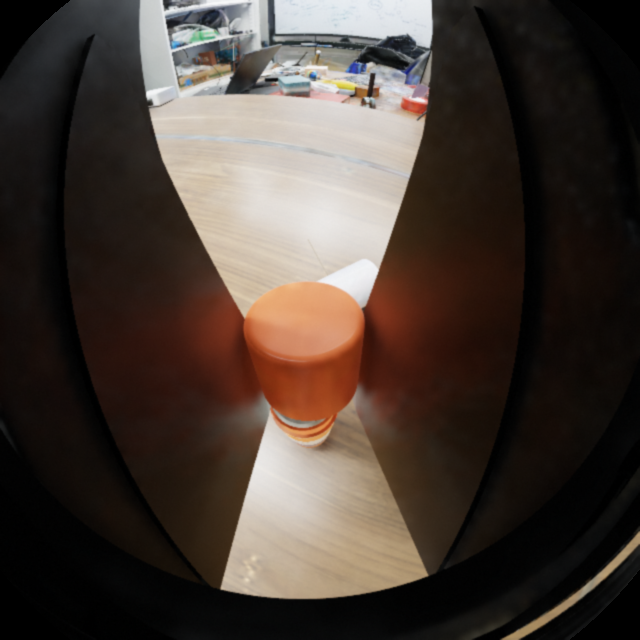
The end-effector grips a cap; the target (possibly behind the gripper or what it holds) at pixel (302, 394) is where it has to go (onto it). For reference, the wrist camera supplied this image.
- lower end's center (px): (309, 377)
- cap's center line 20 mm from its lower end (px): (304, 328)
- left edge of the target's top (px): (269, 393)
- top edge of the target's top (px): (303, 363)
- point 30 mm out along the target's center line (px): (296, 364)
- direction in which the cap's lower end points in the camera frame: [0.03, 0.72, 0.69]
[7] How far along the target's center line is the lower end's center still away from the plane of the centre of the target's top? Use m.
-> Can't tell exactly from nearly end-on: about 0.012 to 0.023 m. A look from the side would settle it.
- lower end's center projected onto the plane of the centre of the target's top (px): (310, 393)
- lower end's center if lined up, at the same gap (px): (299, 379)
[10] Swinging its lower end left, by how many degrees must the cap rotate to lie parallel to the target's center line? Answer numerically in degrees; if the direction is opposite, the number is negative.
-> 2
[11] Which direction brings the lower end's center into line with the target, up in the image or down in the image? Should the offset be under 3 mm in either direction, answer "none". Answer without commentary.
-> none
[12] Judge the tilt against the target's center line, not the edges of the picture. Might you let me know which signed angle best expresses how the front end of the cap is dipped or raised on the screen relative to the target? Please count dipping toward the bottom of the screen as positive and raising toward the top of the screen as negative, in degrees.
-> +17°
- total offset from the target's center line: 0.003 m
